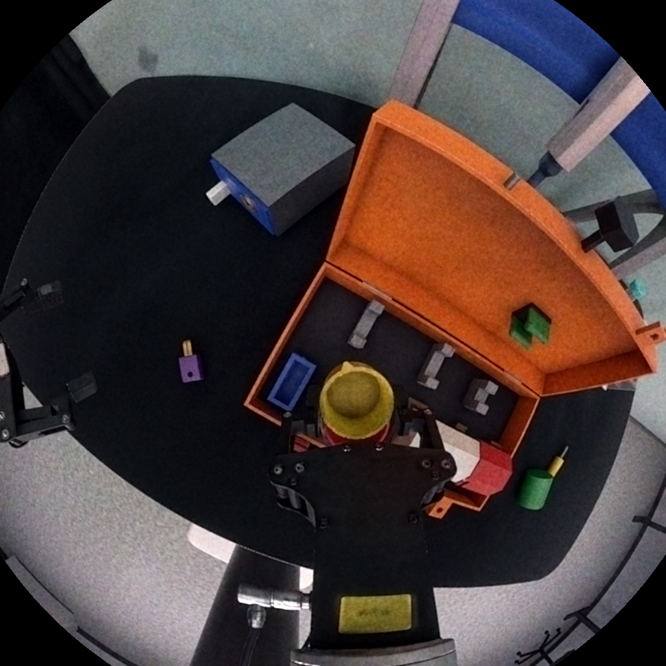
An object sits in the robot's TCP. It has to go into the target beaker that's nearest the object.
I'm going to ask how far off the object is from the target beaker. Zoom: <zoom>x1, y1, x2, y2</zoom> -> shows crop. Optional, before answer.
<zoom>270, 270, 510, 510</zoom>
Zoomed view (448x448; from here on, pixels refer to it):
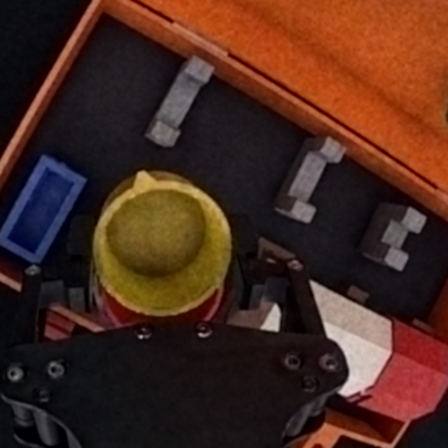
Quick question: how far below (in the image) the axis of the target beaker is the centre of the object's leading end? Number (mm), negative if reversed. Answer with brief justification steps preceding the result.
Leading end at [155, 227], target beaker at [163, 286]
Gap along the axis ≈ 8.9 mm
Pushed straight in, it lands at [153, 224]
Its miss has a component of 61.8 px up in the image
Scale that way ≈ 2.18 px/mm
Offset = 61.8 / 2.18 = 28.3 mm
Final answer: -28.3
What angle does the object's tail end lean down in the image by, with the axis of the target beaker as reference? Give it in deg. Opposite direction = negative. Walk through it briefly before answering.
Leading end at [155, 227]
30 mm back along its center line: [160, 242]
If it were straight, that would be at [166, 239]
The difference has a component of 2.5 px down in the image
At about 2.67 px/mm, that's 2.5 / 2.67 = 0.9 mm
Its tail end leans asin(0.9 / 30) = 2° that way, so its leading end points up in the image
Final answer: 2
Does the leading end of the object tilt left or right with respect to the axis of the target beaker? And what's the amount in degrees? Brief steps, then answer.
Leading end at [155, 227]
30 mm back along its center line: [160, 242]
If it were straight, that would be at [166, 239]
The difference has a component of 6.1 px left
At about 2.7 px/mm, that's 6.1 / 2.7 = 2.3 mm
Its tail end leans asin(2.3 / 30) = 4° that way, so its leading end points right
Final answer: 4 degrees right
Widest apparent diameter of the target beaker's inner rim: 113 px
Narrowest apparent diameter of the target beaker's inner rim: 105 px
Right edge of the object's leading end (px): [211, 226]
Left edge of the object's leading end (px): [99, 227]
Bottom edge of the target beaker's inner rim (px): [162, 338]
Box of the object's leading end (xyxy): [99, 171, 211, 281]
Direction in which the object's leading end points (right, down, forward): [0.02, 0.03, 1.00]
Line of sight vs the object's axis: 11 degrees
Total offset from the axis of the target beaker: 28.7 mm
